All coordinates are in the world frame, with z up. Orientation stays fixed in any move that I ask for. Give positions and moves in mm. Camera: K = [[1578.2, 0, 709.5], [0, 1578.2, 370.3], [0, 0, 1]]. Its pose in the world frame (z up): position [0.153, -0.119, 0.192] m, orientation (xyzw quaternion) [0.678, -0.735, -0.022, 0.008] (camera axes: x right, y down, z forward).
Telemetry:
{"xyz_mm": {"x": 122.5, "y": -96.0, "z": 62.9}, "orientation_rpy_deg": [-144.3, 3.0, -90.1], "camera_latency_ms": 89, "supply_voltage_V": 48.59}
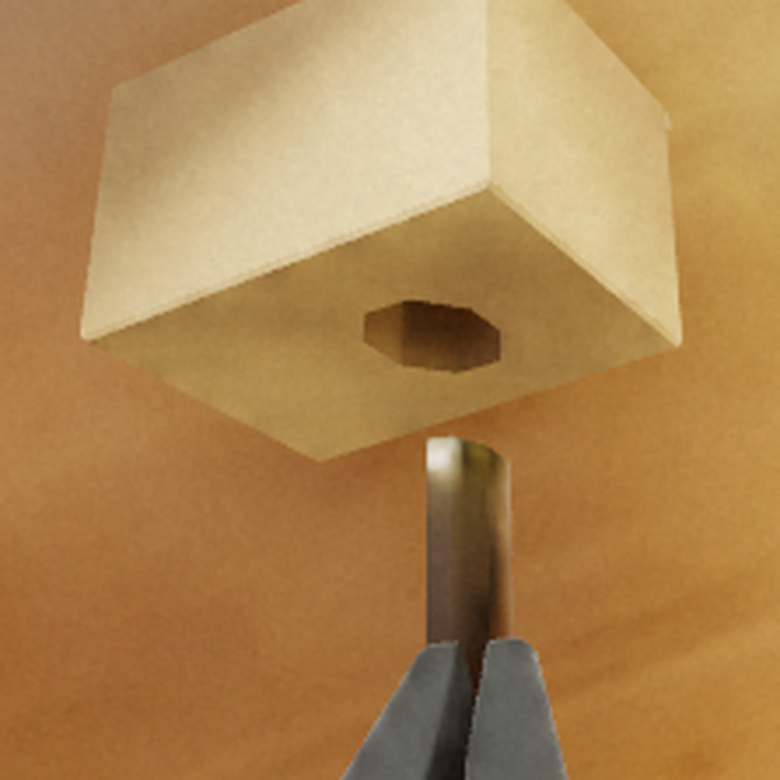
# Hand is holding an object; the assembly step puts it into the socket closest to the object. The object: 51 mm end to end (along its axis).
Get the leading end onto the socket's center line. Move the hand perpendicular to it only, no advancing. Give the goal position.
{"x": 122.6, "y": -92.8, "z": 63.2}
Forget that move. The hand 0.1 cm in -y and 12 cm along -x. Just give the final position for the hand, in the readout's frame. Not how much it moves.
{"x": 2.5, "y": -97.0, "z": 62.9}
